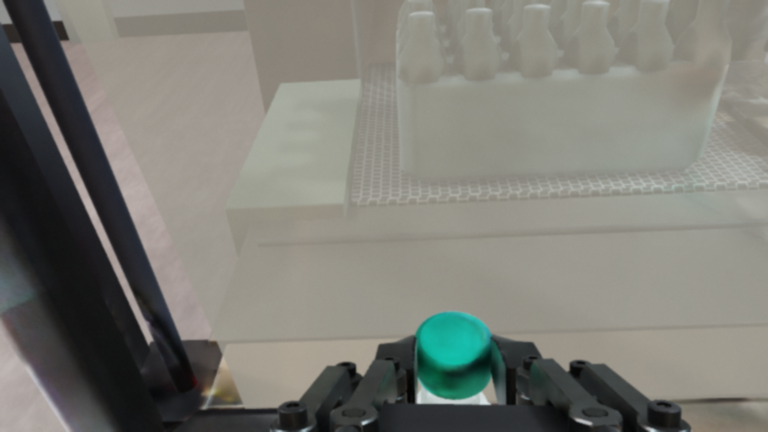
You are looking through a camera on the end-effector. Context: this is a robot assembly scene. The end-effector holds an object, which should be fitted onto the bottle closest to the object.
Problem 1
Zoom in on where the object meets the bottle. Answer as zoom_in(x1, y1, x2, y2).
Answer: zoom_in(400, 302, 530, 432)
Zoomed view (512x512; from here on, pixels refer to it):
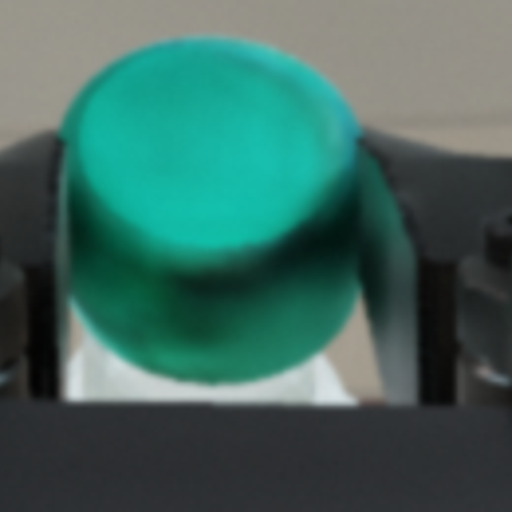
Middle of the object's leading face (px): (209, 258)
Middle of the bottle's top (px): (200, 320)
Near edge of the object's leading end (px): (209, 388)
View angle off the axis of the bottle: 39°
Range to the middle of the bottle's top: 24.5 cm
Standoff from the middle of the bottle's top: 9.3 mm
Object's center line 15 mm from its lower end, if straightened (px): (210, 155)
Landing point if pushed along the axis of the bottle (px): (209, 318)

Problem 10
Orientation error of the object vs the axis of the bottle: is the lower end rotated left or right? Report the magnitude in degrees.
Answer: 0°

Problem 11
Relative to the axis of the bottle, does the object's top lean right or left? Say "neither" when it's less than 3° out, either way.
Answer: neither

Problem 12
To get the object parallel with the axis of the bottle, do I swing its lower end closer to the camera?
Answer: Yes
